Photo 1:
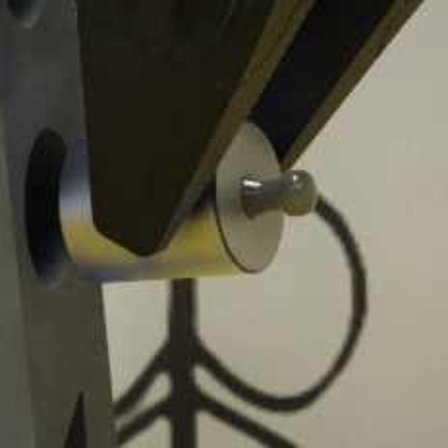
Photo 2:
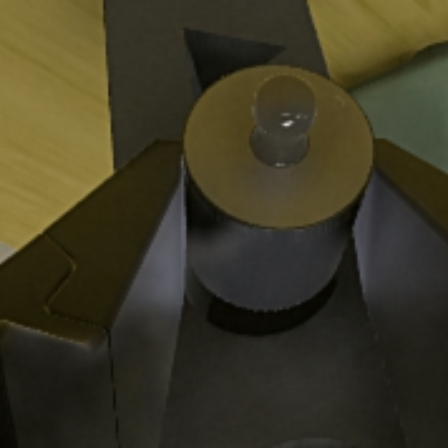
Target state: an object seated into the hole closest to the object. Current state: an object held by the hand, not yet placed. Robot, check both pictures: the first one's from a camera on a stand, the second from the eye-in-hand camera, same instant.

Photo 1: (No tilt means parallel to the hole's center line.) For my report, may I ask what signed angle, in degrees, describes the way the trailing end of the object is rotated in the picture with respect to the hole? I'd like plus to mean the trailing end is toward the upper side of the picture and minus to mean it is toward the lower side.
+3°
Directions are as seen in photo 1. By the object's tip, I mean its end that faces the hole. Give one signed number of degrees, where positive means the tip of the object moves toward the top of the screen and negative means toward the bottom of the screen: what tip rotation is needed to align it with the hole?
3
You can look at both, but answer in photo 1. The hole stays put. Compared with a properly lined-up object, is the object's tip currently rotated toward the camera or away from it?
The tip is rotated 11° away from the camera.
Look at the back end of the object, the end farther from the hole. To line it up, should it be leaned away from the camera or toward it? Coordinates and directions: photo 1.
Away
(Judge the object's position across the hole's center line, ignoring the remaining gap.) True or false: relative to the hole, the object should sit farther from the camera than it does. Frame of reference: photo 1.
True
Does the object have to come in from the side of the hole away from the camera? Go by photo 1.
No
